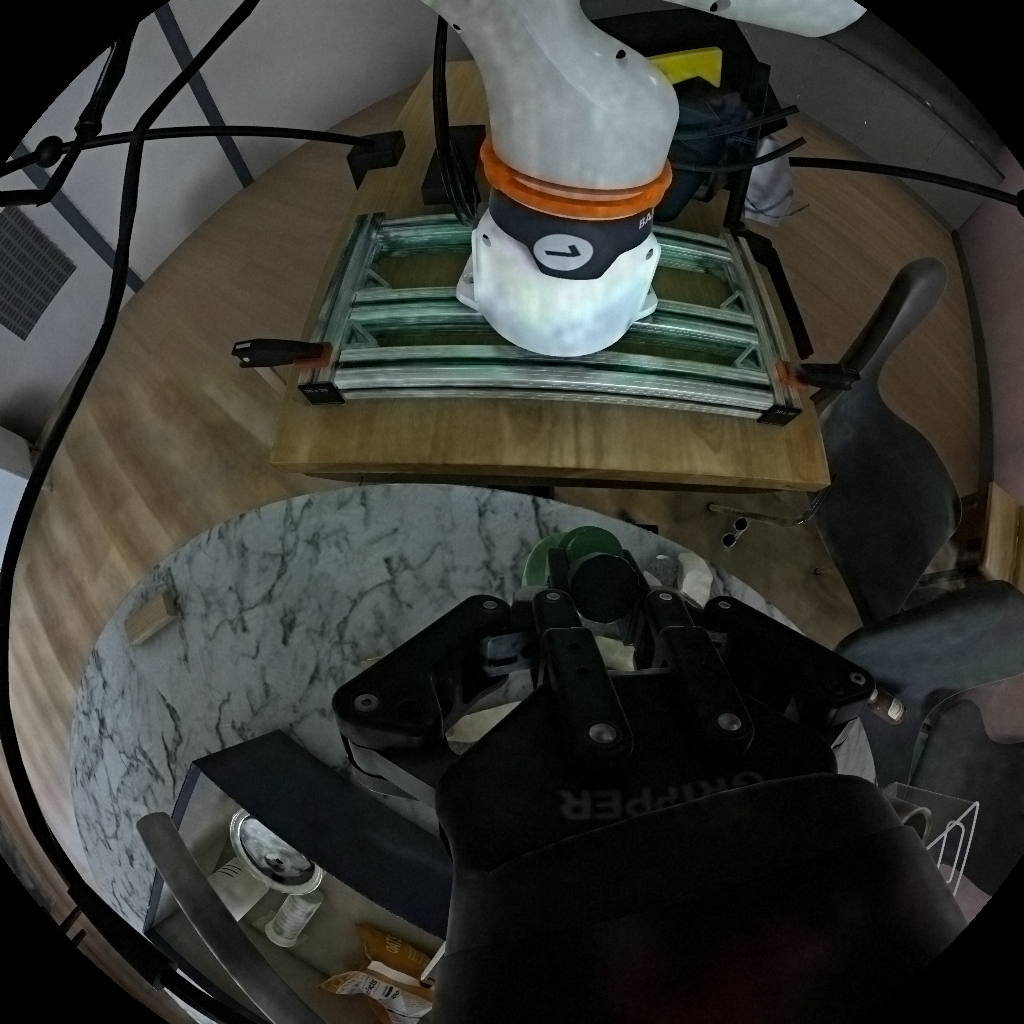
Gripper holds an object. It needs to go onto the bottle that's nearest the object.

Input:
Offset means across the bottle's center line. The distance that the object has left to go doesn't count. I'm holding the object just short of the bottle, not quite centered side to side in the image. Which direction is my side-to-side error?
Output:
Leftward.

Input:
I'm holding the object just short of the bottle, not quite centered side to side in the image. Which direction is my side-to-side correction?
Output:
Rightward.

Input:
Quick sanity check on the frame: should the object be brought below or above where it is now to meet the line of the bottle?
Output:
Above

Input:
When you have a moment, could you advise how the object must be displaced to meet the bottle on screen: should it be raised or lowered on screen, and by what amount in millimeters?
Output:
Raised, 11.3 mm

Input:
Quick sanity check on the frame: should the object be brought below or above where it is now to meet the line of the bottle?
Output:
Above

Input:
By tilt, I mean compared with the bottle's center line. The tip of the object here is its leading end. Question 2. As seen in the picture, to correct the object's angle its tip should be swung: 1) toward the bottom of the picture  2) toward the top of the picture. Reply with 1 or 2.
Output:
1

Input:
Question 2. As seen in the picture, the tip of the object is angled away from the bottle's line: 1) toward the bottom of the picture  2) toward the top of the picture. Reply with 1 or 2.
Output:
2

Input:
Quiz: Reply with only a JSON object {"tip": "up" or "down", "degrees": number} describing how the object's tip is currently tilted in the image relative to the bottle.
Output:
{"tip": "up", "degrees": 10}
